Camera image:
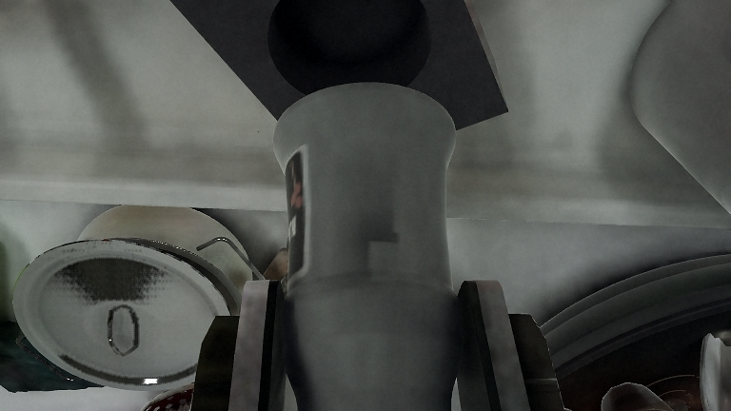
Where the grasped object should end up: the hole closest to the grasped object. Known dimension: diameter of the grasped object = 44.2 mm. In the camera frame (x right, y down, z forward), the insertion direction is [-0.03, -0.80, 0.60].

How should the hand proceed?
Swing the grasped object's rear end 10° to the near side, pivoting on its leading end. Shift the grasped object 2.8 mm left and 2.3 mm to the near side. Then push it straight in.

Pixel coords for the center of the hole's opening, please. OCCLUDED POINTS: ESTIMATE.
(350, 44)

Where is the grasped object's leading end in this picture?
(364, 139)

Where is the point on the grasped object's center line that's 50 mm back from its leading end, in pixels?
(372, 344)

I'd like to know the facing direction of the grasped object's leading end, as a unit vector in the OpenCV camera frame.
[-0.03, -0.89, 0.46]

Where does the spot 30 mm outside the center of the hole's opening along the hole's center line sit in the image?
(352, 120)

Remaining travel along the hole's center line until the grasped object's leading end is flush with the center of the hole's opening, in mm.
34.4 mm

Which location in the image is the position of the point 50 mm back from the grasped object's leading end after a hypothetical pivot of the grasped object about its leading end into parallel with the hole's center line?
(373, 330)

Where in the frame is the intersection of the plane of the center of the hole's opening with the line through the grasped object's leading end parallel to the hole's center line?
(360, 51)
